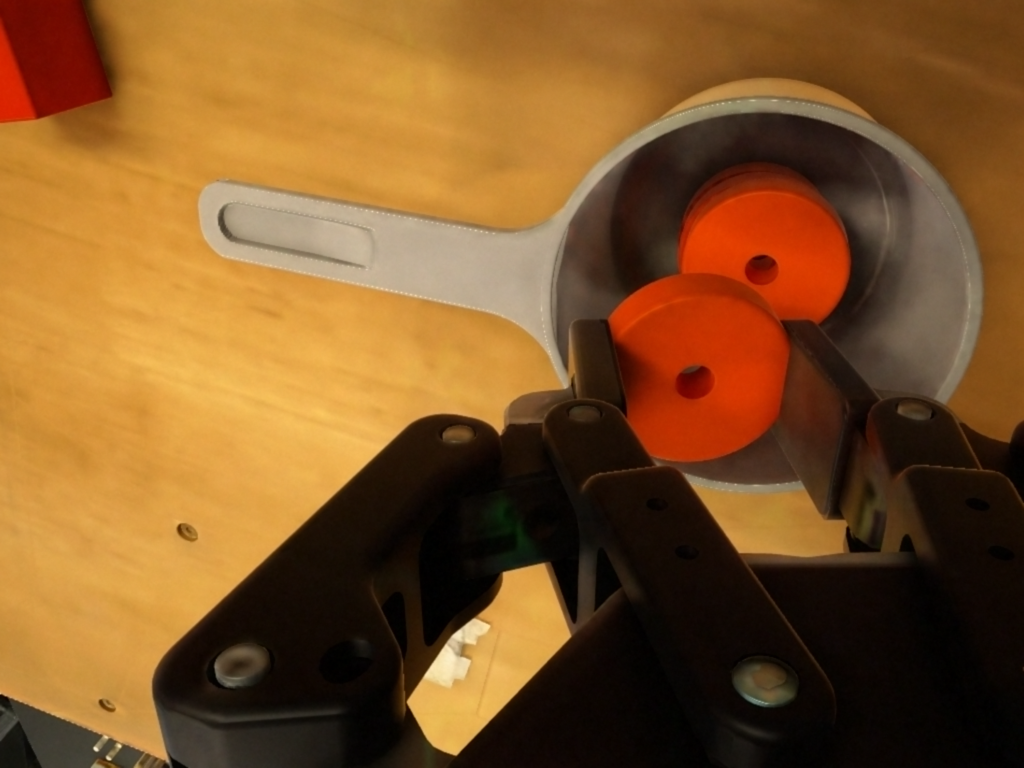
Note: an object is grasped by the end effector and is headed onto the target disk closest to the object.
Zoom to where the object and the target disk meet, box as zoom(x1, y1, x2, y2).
zoom(430, 0, 900, 470)
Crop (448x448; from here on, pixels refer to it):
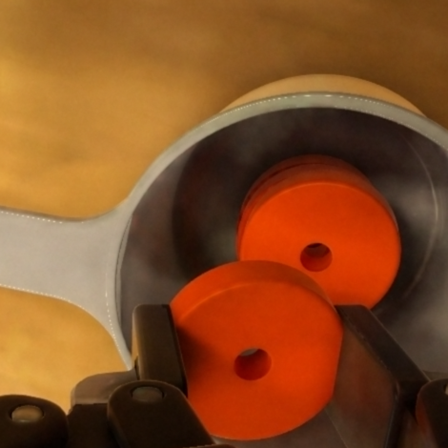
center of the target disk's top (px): (318, 257)
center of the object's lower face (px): (245, 340)
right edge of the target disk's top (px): (400, 265)
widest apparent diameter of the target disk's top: 162 px
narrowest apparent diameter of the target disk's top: 145 px
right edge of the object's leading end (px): (335, 340)
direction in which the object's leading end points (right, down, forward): [0.00, -0.52, 0.85]

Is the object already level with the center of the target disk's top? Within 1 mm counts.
no
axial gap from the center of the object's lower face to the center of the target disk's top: 38.1 mm
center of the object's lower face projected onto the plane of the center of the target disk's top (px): (260, 272)

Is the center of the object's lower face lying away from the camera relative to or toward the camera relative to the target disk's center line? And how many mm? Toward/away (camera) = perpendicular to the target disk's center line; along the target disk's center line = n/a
away, 5.4 mm

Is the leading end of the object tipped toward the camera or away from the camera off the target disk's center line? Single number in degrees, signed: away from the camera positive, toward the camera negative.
-2

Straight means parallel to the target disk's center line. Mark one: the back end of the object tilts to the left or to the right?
right

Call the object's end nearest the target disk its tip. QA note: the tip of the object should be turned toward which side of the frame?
Right
